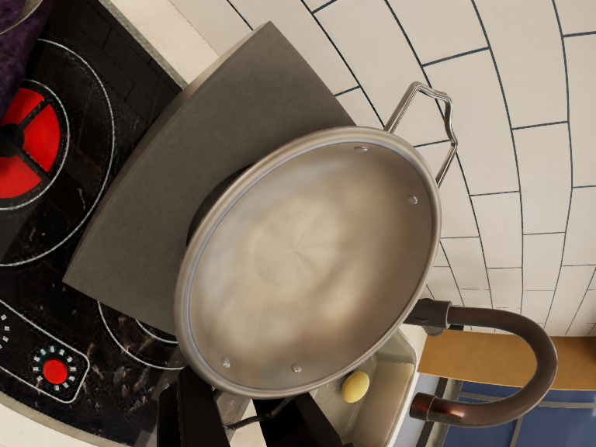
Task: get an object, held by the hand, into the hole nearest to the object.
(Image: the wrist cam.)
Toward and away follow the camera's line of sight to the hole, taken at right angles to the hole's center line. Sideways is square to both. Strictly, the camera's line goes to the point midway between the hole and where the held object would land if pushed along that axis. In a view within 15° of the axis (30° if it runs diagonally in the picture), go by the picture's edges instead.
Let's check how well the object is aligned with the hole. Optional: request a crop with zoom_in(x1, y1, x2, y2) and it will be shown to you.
zoom_in(120, 60, 480, 420)
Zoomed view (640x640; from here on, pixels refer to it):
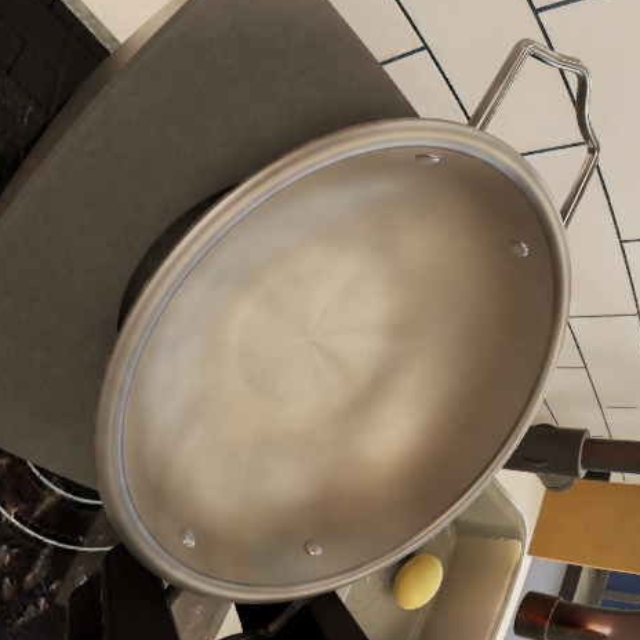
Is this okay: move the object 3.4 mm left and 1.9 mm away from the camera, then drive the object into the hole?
Not yet. Swing the object's tail end 10.9 deg left and 3.1 deg away from the camera, pivoting on its leading end. Then make that move, and guide it straight in.
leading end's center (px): [308, 336]
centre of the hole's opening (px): [289, 333]
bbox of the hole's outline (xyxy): [117, 170, 437, 449]
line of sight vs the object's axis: 40.0 deg
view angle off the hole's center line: 40.3 deg
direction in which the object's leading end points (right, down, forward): [-0.48, -0.38, 0.80]
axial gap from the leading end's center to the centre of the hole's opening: 6.2 mm
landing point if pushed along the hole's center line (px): [299, 320]
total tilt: 11.4 deg
